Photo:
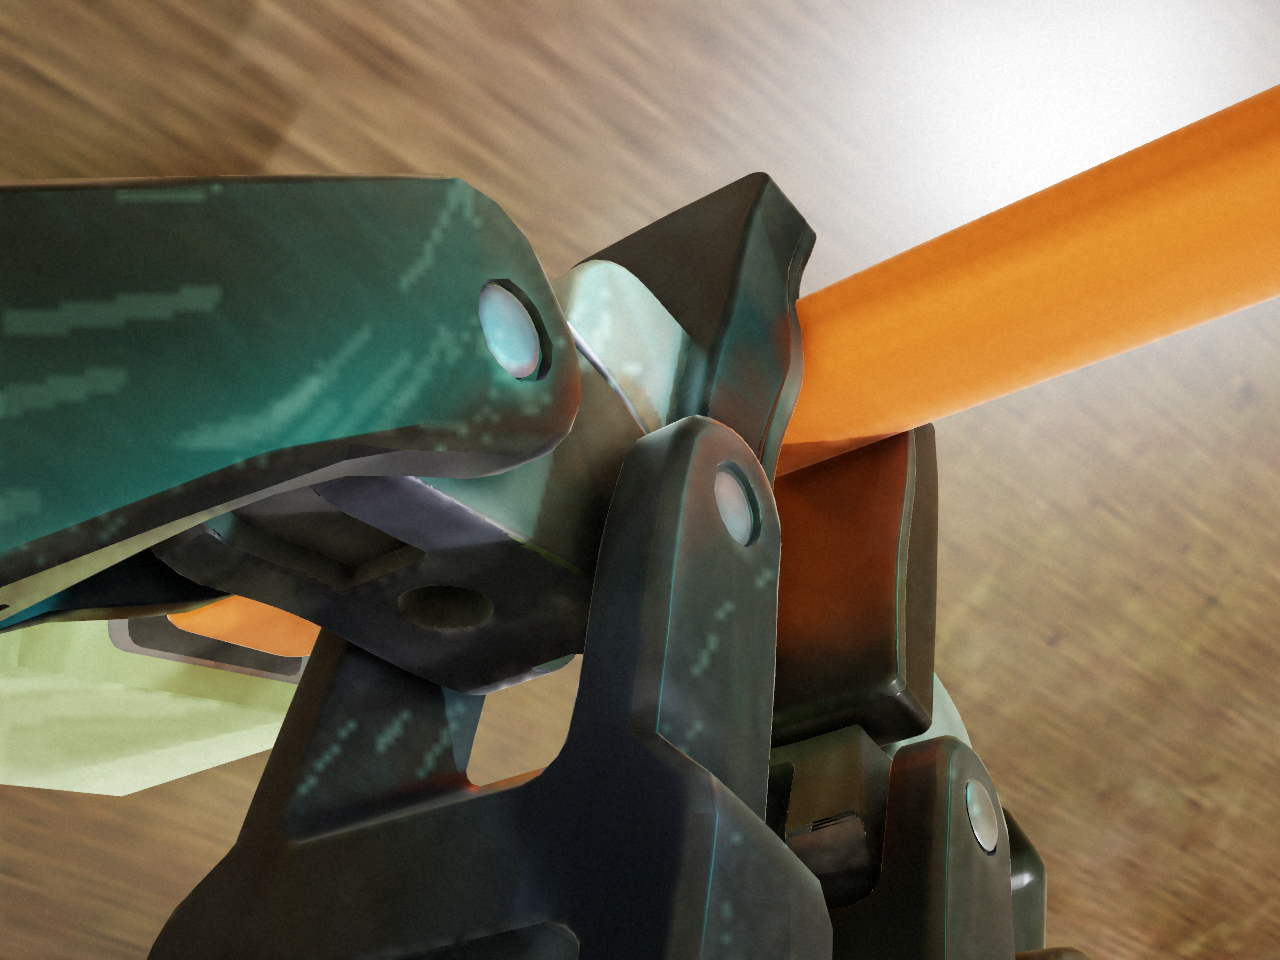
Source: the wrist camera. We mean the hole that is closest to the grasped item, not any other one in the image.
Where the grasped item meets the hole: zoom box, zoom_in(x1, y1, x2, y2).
zoom_in(100, 470, 420, 790)
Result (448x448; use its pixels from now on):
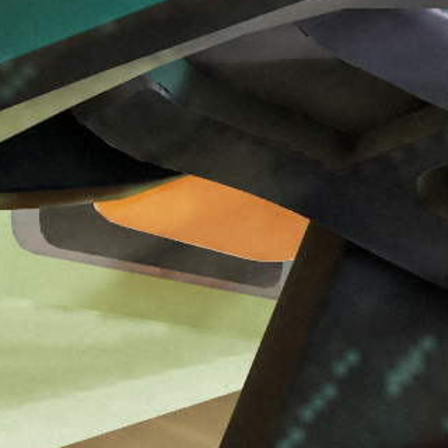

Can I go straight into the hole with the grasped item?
Not yet. Tilt the grasped item's tail end 3° toward the camera, pivoting on its leading end. Then slide it straight in.

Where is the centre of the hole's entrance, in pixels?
[168, 220]

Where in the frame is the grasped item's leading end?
[180, 212]

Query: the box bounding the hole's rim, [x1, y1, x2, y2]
[36, 142, 284, 291]

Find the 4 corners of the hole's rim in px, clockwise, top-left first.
[45, 142], [284, 200], [282, 291], [36, 243]

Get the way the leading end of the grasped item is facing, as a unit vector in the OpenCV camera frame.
[-0.81, 0.32, 0.49]

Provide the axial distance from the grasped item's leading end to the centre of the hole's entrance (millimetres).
1.6

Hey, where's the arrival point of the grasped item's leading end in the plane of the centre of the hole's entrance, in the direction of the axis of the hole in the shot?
[168, 217]
